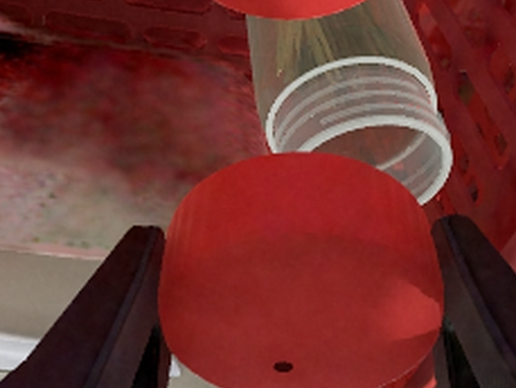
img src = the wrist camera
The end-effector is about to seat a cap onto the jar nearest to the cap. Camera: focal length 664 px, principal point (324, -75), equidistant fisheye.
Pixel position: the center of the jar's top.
(368, 180)
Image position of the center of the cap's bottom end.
(299, 255)
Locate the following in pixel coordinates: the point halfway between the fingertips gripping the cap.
(299, 248)
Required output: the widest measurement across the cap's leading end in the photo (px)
266
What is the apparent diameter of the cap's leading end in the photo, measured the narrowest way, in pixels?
183
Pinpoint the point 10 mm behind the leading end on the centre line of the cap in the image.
(300, 300)
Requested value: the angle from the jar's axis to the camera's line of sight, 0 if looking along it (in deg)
53
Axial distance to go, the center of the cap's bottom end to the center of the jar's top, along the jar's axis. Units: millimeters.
21.7 mm
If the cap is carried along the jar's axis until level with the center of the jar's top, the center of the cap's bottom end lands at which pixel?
(283, 157)
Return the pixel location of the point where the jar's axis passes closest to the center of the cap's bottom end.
(394, 271)
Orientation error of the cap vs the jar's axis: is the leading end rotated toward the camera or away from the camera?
away
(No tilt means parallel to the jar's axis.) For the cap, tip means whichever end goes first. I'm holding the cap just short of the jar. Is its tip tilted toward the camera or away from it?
Away from the camera.
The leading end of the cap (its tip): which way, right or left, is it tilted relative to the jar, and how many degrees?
Right, 4°
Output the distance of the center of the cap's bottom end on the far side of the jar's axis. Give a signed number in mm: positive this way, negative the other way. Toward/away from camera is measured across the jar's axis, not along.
-12.2
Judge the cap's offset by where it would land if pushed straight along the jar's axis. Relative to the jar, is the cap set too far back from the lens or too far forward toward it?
Too far forward toward the lens, 12.2 mm.
